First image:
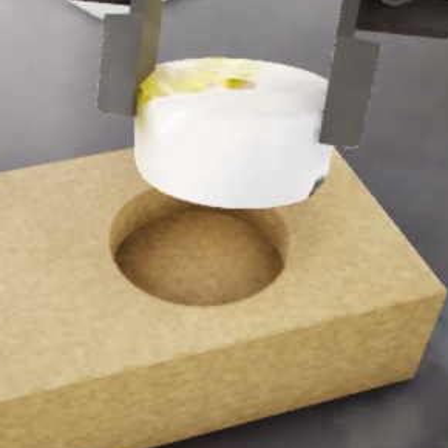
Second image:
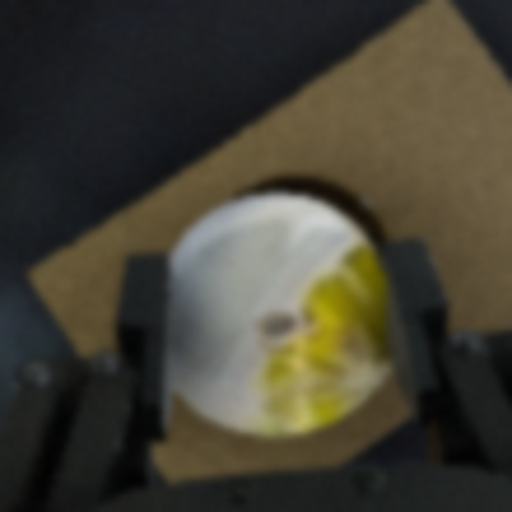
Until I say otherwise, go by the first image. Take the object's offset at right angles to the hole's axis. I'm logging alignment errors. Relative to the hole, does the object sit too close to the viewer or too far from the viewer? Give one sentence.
It sits too far from the viewer.
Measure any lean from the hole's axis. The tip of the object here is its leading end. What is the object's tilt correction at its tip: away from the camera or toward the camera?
The tip needs 15° away from the camera.
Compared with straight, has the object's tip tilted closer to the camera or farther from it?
Closer to the camera.
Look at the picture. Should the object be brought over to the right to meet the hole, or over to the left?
left
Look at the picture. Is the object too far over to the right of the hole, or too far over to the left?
right
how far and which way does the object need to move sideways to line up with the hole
6.0 mm left
